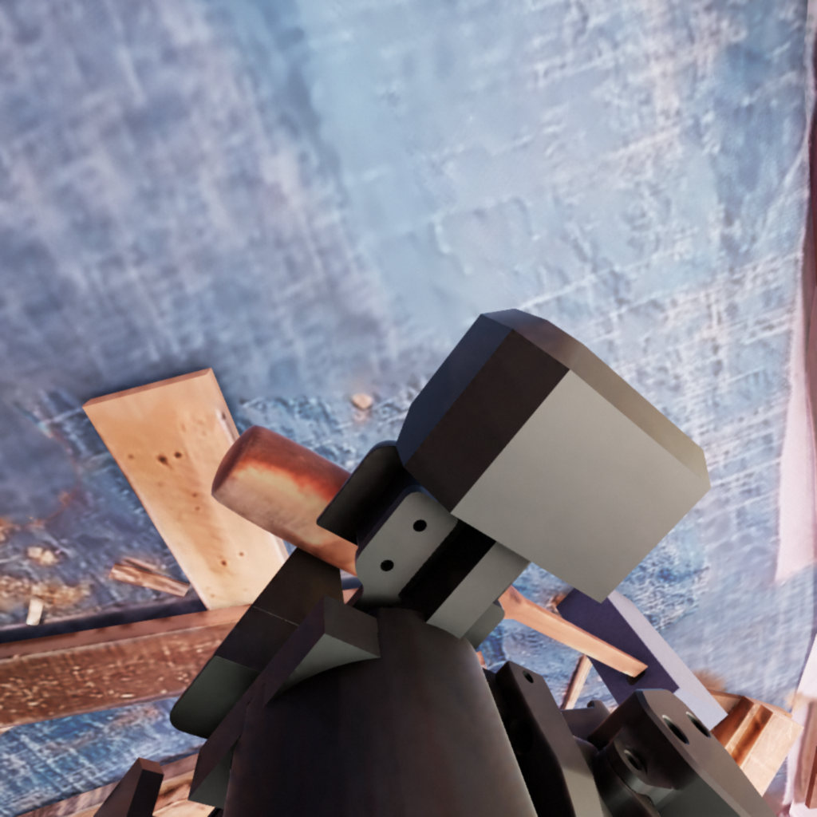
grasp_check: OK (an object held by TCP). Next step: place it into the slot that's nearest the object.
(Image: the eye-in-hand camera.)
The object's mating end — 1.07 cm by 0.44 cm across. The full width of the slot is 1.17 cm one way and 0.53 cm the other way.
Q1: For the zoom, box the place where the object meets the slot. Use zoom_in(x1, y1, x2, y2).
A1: zoom_in(580, 630, 680, 730)
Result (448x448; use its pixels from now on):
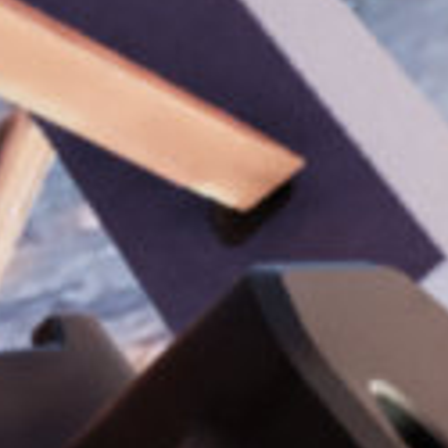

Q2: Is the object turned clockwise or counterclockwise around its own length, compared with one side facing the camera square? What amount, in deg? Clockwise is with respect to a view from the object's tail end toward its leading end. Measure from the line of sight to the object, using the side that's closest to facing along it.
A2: 32° clockwise

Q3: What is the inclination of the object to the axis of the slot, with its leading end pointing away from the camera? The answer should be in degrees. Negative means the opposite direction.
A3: -1

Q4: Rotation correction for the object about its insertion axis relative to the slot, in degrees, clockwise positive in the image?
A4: -5

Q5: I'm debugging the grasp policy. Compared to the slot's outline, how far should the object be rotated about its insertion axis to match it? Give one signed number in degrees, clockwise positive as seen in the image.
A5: -5°

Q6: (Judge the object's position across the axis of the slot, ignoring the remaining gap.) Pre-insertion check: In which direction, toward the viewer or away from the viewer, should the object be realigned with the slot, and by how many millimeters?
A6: Away from the viewer, 6.2 mm

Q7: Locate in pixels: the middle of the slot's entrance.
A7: (252, 201)

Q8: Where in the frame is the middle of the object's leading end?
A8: (273, 185)

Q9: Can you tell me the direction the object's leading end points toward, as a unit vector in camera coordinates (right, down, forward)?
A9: [0.77, 0.53, 0.37]

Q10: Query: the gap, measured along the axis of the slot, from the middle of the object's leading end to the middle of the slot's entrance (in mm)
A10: 6.9

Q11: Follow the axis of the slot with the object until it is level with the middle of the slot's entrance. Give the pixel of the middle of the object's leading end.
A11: (303, 202)
